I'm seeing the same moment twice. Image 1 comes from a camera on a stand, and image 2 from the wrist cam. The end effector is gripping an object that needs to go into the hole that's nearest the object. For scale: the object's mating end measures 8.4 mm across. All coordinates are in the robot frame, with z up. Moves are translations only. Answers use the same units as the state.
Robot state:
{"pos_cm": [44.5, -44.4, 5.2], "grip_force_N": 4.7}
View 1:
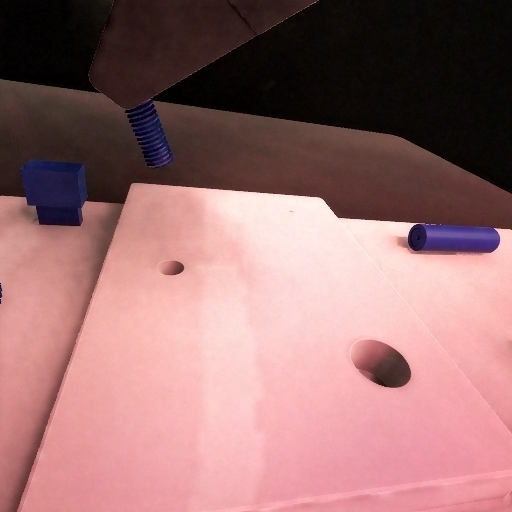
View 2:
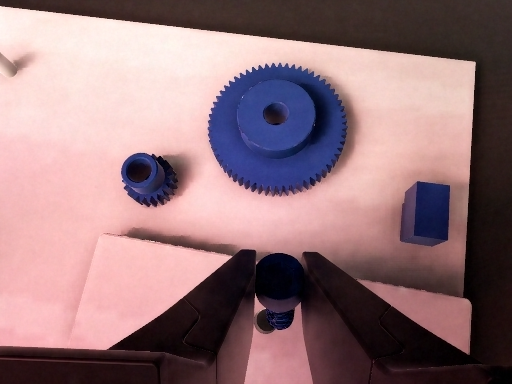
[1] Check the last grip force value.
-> 4.7 N

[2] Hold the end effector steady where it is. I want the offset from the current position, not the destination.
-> [0.0, 0.0, 0.0]
